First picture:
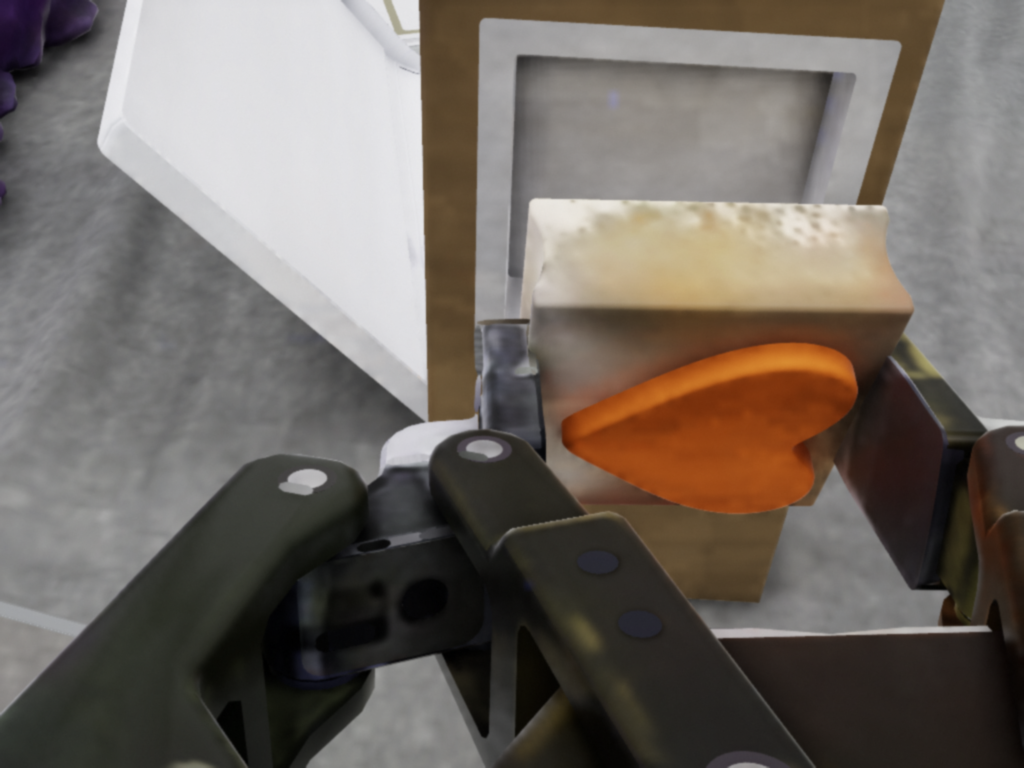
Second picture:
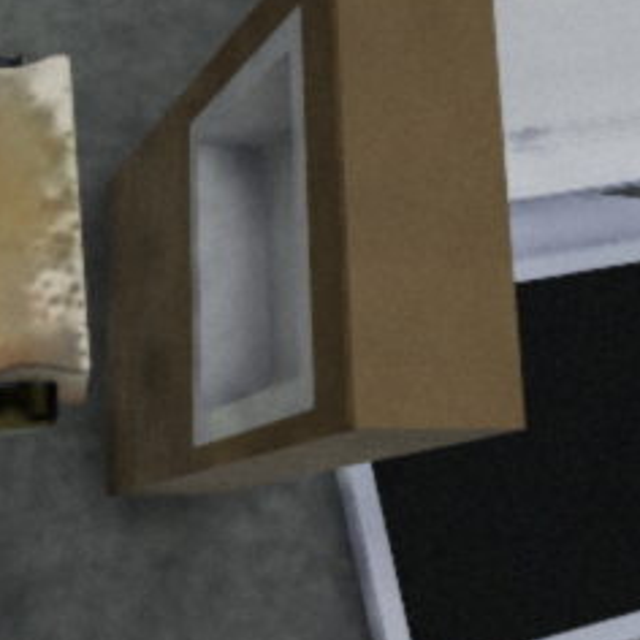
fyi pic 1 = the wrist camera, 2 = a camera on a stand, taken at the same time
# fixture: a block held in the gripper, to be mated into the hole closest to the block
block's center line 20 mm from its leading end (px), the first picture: (693, 429)
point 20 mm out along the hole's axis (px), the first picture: (669, 285)
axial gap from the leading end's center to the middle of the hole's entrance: 28 mm
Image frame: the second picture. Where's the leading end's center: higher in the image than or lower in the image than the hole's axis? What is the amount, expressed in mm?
lower, 1 mm
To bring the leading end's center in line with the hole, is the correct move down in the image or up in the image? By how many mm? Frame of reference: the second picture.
up, 1 mm
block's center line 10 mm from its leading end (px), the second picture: (15, 246)
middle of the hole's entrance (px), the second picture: (242, 244)
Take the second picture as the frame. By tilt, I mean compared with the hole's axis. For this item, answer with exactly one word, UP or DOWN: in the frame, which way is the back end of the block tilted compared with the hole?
DOWN
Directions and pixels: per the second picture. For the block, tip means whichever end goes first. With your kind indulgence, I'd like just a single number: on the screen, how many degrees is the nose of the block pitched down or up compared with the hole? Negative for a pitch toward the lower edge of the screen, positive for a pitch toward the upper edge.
+6°
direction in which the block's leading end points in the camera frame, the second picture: [0.98, -0.06, 0.19]
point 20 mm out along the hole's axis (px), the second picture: (127, 239)
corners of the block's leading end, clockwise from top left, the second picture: (69, 53), (90, 370), (85, 403), (68, 141)
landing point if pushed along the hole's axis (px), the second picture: (244, 248)
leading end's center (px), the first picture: (679, 317)
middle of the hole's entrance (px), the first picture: (663, 210)
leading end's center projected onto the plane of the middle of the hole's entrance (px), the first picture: (670, 205)
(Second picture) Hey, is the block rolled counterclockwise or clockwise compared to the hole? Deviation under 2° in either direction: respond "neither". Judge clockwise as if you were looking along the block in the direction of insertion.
neither
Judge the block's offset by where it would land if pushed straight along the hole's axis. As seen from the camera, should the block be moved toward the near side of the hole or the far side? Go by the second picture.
far
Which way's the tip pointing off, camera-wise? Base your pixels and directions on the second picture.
Toward the camera.
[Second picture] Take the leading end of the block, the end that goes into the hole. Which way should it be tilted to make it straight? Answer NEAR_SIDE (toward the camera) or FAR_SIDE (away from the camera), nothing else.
FAR_SIDE
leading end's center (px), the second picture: (78, 241)
